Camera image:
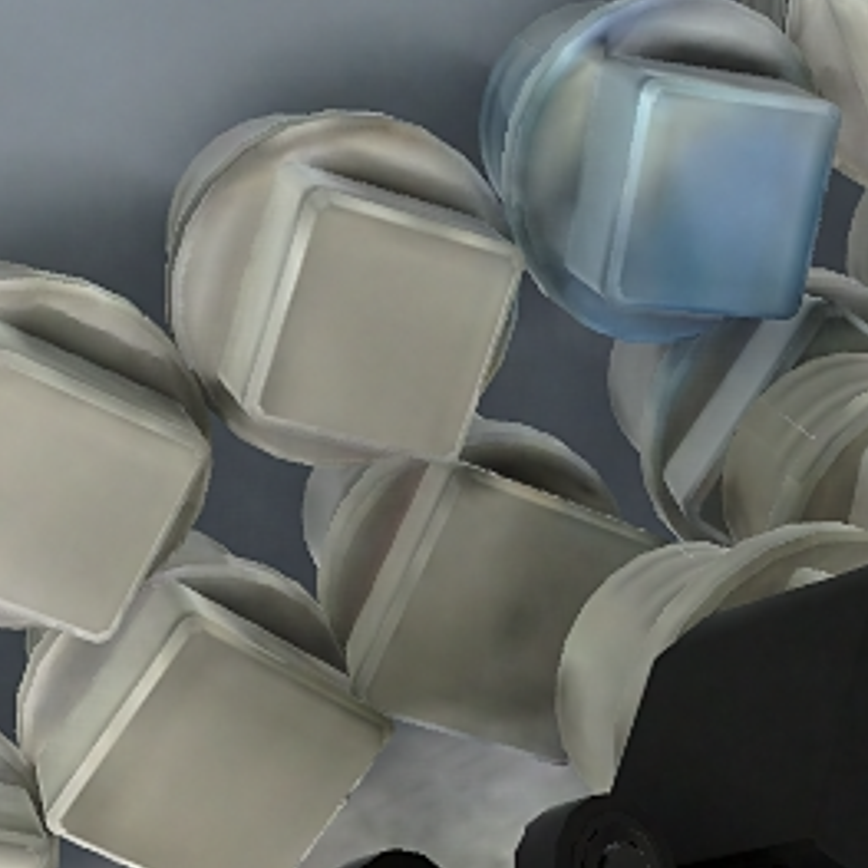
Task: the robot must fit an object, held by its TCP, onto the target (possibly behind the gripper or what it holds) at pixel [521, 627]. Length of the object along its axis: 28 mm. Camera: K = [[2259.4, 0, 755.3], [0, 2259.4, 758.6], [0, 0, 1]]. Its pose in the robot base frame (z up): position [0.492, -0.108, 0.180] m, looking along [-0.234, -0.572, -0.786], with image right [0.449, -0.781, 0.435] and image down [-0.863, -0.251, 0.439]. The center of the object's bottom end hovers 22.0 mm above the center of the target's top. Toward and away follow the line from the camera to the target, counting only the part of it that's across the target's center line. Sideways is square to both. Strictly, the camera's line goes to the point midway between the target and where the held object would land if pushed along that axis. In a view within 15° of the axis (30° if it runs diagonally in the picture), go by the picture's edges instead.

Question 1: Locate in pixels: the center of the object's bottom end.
(674, 678)
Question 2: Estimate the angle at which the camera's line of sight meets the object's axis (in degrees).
33
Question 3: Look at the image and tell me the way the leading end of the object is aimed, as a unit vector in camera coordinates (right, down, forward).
[-0.53, -0.25, 0.81]
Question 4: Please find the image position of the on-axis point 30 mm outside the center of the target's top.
(679, 803)
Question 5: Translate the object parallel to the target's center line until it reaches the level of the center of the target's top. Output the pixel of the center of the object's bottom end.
(558, 561)
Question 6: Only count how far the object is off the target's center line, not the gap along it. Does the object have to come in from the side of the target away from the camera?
No
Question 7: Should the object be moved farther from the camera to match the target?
Yes
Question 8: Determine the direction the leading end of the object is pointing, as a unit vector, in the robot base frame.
[-0.21, 0.02, -0.98]
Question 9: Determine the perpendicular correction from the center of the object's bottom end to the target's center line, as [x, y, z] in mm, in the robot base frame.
[-5.9, 0.4, 0.0]
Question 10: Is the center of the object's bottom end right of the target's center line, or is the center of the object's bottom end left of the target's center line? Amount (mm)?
5.6 mm right
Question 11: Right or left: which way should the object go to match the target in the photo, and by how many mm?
Left, 5.6 mm
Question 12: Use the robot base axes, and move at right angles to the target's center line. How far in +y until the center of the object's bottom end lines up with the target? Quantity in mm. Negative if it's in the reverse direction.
0.4
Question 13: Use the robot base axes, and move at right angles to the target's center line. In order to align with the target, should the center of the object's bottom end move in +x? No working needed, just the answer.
No
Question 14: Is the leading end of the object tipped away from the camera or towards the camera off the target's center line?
Away
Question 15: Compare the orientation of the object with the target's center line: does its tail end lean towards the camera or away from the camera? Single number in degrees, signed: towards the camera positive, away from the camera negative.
4
